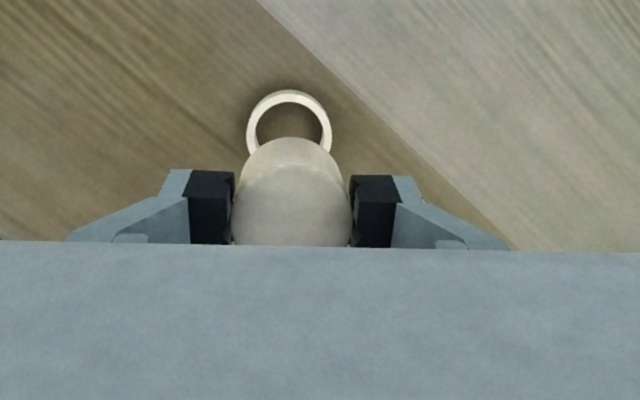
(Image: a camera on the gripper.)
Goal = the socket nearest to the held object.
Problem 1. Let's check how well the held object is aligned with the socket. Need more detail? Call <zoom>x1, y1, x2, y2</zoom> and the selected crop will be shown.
<zoom>180, 0, 420, 240</zoom>
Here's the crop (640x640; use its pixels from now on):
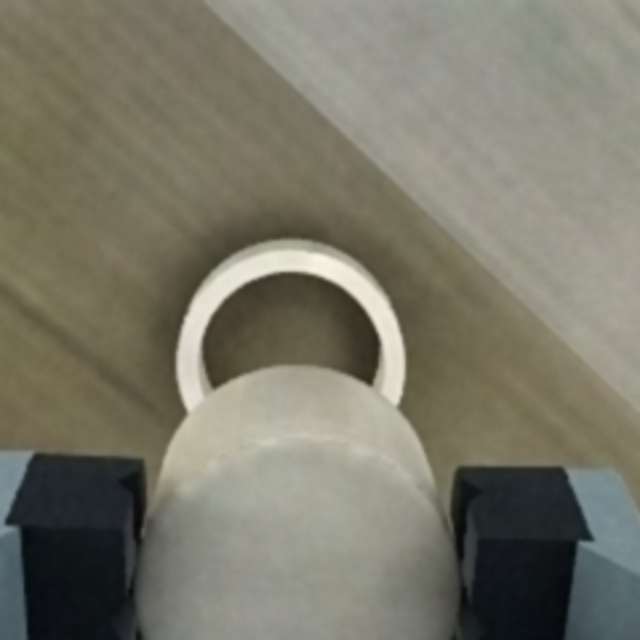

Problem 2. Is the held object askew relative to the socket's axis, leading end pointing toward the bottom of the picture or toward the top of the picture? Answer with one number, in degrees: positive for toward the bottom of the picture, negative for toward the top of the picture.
0
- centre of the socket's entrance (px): (291, 366)
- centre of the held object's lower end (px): (296, 496)
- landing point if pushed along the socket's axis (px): (298, 323)

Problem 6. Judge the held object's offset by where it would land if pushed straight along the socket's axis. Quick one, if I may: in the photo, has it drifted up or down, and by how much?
Up, 8 mm

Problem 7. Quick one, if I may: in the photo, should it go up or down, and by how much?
Down, 8 mm
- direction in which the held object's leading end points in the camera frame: [-0.06, -0.33, 0.94]
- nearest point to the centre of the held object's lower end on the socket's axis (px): (285, 562)

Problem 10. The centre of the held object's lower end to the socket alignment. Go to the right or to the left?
left
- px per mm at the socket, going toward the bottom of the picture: 5.6
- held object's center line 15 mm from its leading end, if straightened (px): (295, 543)

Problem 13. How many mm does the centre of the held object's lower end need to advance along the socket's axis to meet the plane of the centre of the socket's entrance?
Can't tell exactly from nearly end-on: about 78 to 103 mm. A side view would settle it.
